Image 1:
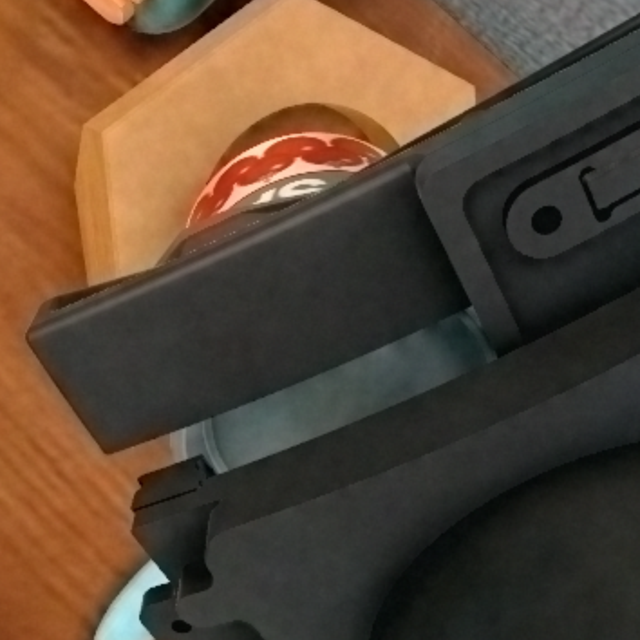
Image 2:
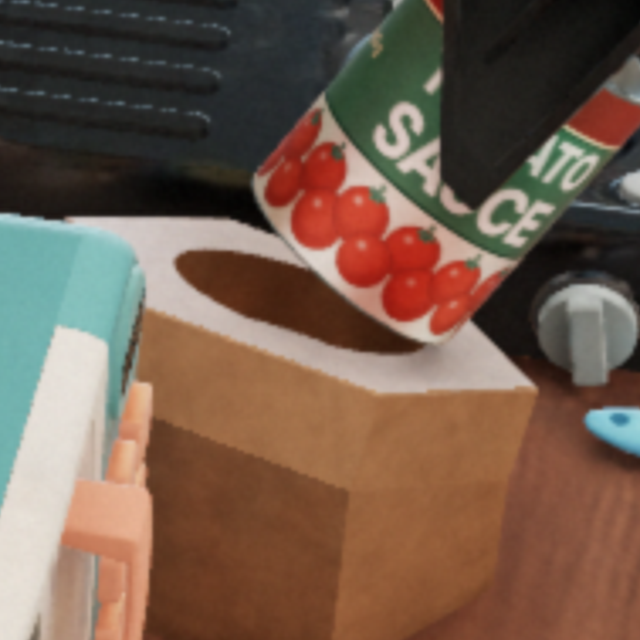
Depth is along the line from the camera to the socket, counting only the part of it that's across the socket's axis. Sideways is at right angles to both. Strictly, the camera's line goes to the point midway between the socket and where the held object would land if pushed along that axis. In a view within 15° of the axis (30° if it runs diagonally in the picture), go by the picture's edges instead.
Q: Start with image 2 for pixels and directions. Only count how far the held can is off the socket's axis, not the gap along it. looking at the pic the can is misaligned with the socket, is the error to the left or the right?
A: to the right

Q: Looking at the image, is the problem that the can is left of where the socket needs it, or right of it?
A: It's right of it.

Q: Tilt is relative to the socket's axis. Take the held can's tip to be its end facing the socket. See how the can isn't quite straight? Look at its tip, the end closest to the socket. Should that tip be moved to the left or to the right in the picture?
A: Right

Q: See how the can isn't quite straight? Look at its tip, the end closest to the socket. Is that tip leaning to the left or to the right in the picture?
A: Left

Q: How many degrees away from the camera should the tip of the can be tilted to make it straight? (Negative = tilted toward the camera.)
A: -4°

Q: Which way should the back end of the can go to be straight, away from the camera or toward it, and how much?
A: Away from the camera, 4 degrees.

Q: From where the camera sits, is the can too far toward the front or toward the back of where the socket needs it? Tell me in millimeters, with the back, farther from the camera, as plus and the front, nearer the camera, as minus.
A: -2.7 mm

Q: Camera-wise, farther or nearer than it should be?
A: Nearer
